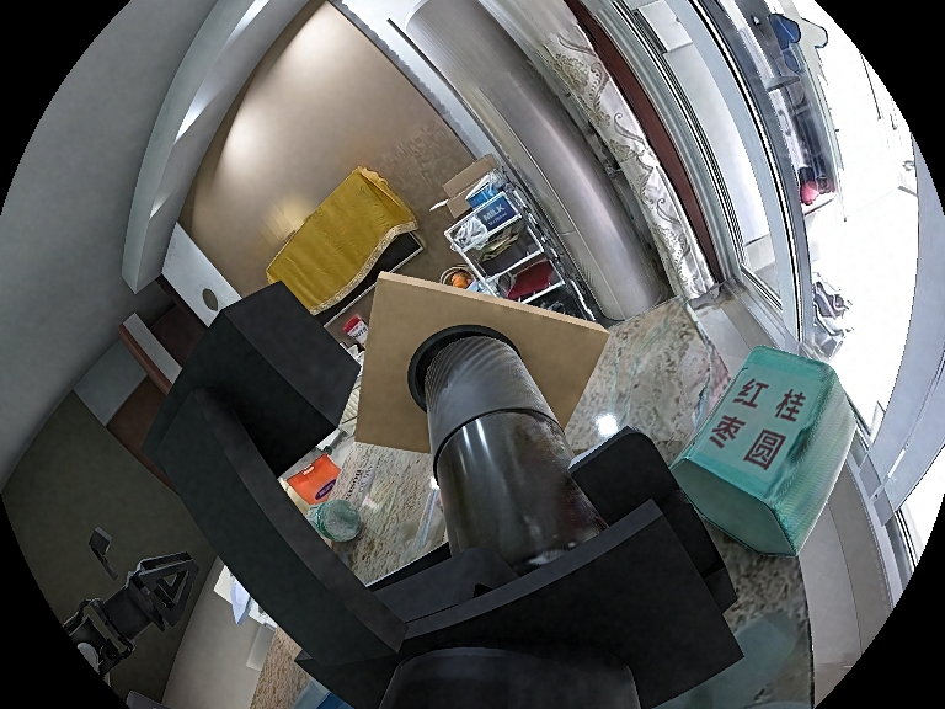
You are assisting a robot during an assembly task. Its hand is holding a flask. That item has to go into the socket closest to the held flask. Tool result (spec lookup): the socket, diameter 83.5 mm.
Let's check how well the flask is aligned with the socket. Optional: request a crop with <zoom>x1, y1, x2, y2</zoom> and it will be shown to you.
<zoom>340, 240, 730, 630</zoom>
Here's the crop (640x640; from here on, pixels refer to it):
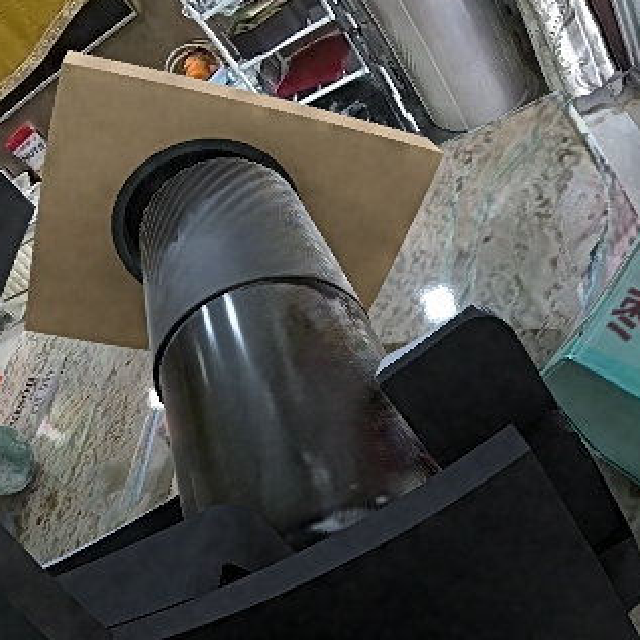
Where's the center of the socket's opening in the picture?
(208, 227)
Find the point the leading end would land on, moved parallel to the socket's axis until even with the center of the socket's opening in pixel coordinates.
(220, 223)
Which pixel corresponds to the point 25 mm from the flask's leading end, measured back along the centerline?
(232, 263)
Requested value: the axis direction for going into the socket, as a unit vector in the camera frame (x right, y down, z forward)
[-0.11, -0.46, 0.88]
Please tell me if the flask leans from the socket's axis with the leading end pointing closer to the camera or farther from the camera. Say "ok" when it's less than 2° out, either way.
farther
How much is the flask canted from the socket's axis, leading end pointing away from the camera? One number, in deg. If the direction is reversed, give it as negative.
2
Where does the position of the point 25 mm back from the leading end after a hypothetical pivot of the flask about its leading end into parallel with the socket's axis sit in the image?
(230, 265)
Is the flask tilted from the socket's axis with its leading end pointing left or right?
left
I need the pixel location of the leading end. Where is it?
(223, 235)
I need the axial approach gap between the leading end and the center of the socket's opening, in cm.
1.1
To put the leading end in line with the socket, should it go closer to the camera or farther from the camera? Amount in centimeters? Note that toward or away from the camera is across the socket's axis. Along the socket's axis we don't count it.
0.1 cm farther
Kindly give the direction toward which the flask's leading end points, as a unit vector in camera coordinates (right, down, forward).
[-0.15, -0.41, 0.90]
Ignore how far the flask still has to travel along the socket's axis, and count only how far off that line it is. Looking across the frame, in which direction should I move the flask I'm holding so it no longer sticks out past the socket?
To the left.
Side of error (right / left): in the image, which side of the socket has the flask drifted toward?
Right
